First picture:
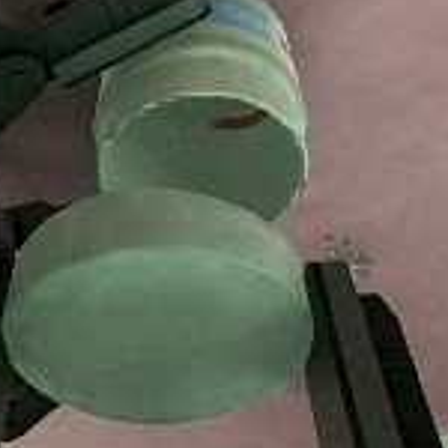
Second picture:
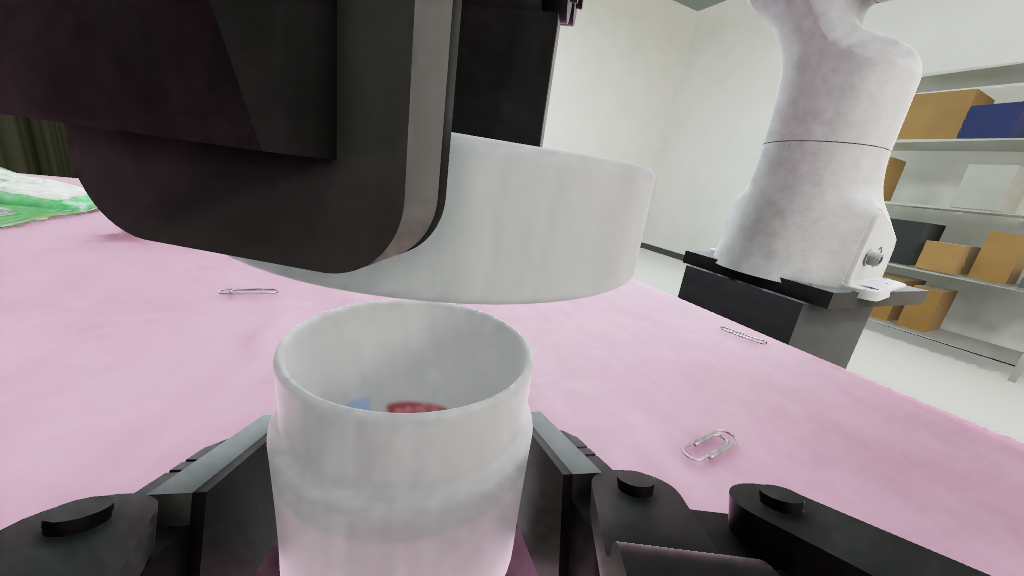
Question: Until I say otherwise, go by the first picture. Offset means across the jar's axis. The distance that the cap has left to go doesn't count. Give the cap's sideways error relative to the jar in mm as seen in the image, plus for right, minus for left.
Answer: -9 mm
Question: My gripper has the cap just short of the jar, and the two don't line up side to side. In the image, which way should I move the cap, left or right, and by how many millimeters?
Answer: Right, 9 mm
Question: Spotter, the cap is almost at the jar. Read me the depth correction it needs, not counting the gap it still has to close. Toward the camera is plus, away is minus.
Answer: +7 mm
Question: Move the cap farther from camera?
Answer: No
